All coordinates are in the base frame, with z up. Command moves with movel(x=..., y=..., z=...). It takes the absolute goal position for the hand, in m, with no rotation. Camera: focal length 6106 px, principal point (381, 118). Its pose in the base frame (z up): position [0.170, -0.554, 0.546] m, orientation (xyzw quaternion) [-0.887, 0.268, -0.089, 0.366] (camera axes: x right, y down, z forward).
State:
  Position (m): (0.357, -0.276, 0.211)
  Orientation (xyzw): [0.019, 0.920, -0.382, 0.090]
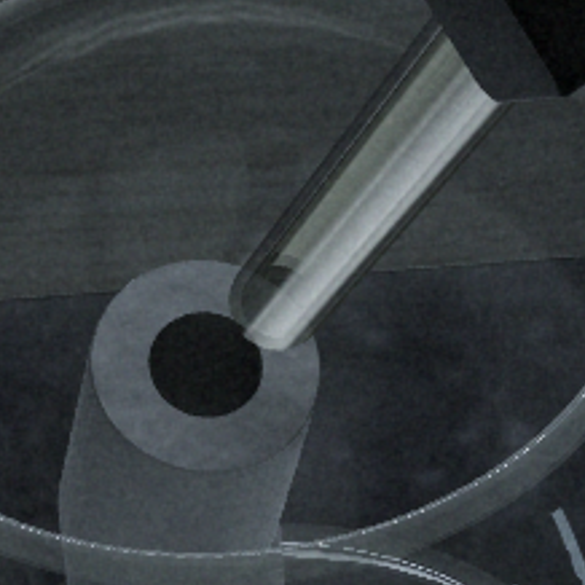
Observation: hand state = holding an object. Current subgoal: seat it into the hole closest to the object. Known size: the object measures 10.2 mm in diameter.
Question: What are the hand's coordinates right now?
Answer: (0.357, -0.276, 0.211)

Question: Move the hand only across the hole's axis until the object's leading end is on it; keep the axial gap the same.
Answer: movel(x=0.350, y=-0.276, z=0.211)
